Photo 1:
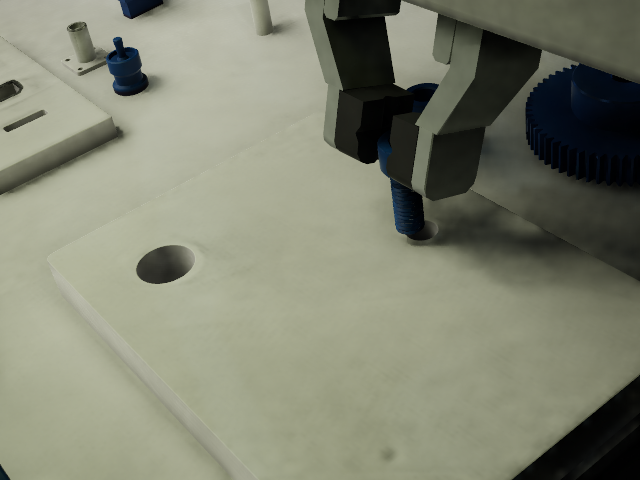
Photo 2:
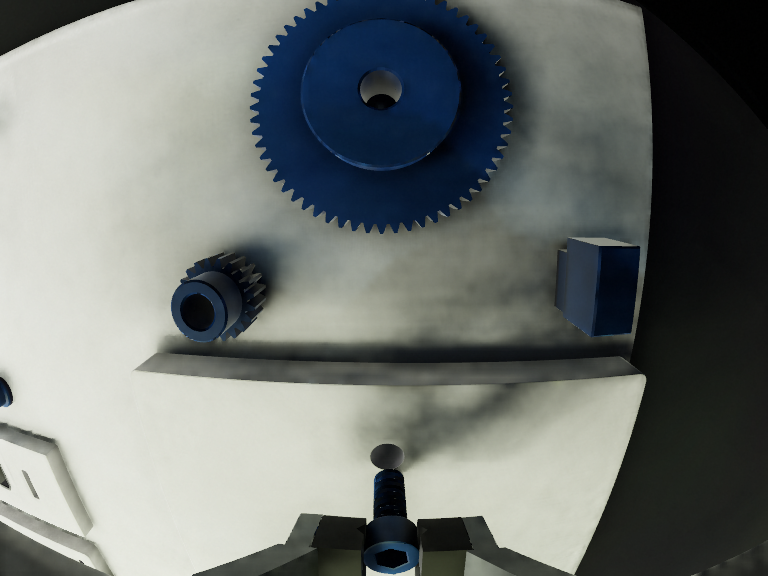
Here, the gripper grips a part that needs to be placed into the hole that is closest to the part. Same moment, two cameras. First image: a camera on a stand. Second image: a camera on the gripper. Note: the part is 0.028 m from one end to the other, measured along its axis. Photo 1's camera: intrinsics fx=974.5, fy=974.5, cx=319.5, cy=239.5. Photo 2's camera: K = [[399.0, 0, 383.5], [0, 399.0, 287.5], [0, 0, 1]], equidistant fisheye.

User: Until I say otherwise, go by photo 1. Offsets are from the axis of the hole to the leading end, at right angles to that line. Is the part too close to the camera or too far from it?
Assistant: Too close
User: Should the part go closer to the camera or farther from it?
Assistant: Farther
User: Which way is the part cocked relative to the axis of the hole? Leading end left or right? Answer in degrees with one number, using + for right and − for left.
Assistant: 0
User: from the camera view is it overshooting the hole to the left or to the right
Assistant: to the left
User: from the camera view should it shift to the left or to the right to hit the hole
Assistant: to the right
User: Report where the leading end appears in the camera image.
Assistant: (410, 225)
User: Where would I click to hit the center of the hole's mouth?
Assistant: (421, 229)
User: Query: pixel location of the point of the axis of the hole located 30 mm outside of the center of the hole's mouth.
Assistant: (412, 139)
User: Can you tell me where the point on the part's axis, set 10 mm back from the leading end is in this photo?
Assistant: (407, 196)
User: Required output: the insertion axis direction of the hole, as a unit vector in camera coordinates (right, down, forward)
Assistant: [0.14, 0.78, 0.62]
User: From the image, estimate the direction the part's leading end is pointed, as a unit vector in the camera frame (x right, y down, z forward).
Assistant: [0.14, 0.77, 0.62]
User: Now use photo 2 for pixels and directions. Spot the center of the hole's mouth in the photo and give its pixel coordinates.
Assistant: (387, 457)
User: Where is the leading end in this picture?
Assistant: (388, 478)
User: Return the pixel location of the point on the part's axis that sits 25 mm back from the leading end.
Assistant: (391, 548)
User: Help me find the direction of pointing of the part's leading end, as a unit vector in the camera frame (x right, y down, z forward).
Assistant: [-0.01, -0.23, 0.97]
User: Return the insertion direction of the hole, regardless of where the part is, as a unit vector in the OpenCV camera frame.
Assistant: [0.00, -0.23, 0.97]
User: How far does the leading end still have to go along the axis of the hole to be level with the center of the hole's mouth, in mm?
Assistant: 4.3 mm
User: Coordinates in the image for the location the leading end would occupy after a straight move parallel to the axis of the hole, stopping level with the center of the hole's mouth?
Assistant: (388, 469)
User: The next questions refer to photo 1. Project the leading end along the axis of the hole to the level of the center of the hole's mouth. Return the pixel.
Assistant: (411, 237)
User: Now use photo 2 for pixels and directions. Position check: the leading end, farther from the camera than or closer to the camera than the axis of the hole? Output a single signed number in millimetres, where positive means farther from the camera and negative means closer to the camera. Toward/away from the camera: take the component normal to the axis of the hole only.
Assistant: +4.3
